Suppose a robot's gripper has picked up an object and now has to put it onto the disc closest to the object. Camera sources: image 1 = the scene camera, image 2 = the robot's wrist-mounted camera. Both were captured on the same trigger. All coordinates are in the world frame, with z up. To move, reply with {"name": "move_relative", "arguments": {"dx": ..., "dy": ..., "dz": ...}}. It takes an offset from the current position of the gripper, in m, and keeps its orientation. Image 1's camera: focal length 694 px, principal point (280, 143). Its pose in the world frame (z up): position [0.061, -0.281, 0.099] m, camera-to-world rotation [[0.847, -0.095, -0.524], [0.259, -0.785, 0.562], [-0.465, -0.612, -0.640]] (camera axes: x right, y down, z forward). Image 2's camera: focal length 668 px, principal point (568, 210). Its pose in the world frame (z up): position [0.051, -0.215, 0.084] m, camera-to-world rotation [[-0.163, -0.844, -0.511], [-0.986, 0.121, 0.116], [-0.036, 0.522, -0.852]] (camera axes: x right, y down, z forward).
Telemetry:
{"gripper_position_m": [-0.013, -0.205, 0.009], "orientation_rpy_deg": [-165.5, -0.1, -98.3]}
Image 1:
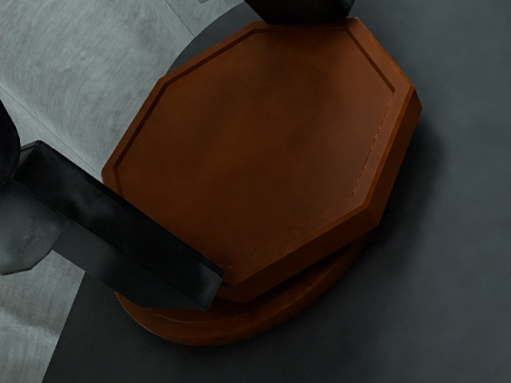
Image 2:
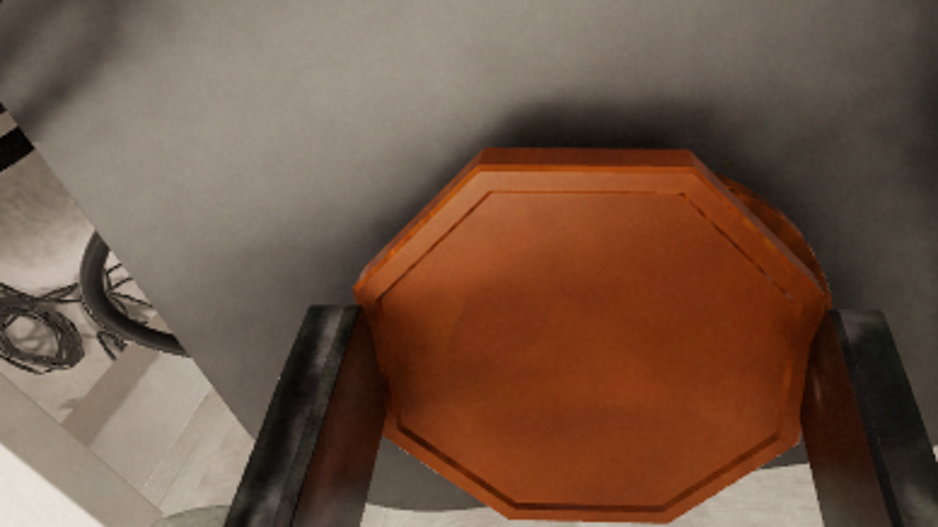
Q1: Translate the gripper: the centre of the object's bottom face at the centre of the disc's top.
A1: {"name": "move_relative", "arguments": {"dx": -0.007, "dy": -0.005, "dz": -0.006}}
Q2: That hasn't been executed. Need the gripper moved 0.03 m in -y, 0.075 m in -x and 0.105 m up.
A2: {"name": "move_relative", "arguments": {"dx": -0.075, "dy": -0.030, "dz": 0.105}}
